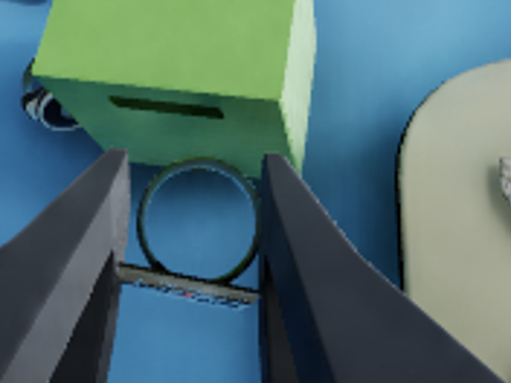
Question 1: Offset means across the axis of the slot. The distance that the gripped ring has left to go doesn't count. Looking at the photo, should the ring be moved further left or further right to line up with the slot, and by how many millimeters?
Further left, 9.3 mm
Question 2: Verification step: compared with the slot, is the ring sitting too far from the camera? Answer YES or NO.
NO
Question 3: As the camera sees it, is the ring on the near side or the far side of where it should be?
the near side
